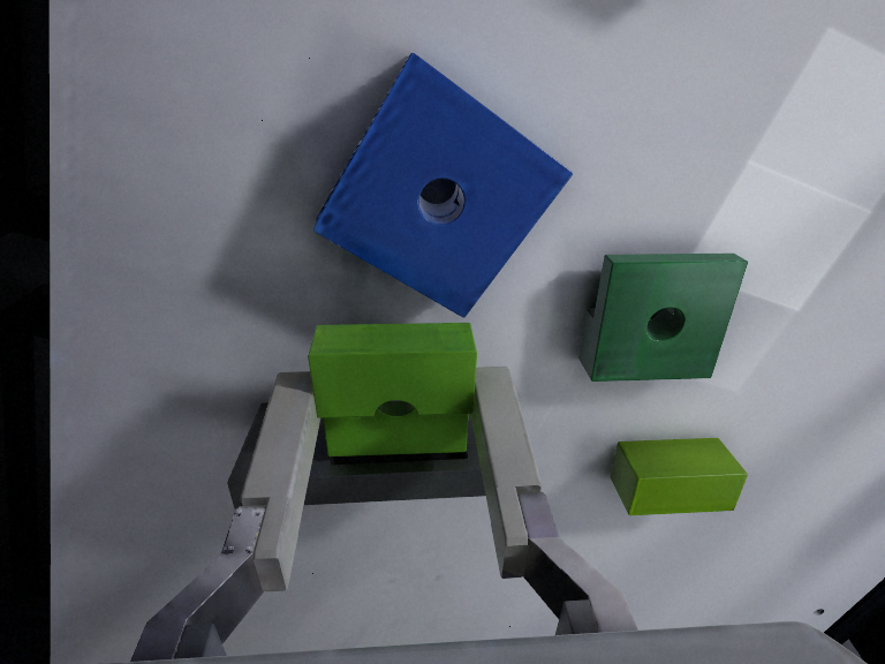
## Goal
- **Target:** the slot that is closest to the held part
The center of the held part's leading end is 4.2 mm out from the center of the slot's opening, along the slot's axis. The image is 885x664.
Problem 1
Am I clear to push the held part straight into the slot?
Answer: Not yet. Swing the held part's back end 4° away from the camera, pivoting on its leading end. Then push it straight in.
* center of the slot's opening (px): [399, 453]
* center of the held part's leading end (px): [398, 446]
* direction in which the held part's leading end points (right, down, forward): [-0.02, 0.85, 0.53]
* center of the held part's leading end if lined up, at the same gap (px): [399, 446]
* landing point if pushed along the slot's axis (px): [398, 453]
